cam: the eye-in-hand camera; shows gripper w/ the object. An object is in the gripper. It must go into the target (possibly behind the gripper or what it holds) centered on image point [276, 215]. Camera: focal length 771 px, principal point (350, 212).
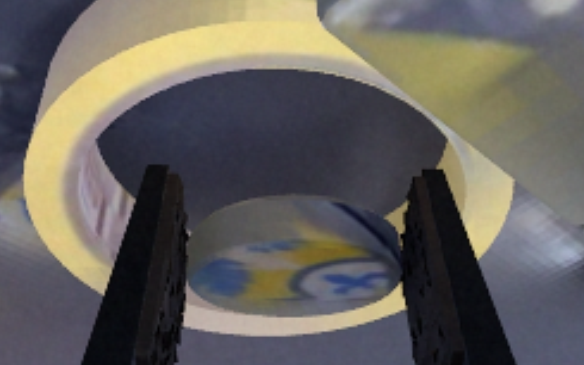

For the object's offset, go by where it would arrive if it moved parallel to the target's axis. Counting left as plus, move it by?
4 mm

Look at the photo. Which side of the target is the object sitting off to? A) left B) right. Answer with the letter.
B

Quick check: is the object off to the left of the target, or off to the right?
It's off to the right.

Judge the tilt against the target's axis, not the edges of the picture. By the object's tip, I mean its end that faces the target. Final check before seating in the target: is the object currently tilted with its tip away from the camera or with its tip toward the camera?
It is tilted with its tip 14° toward the camera.
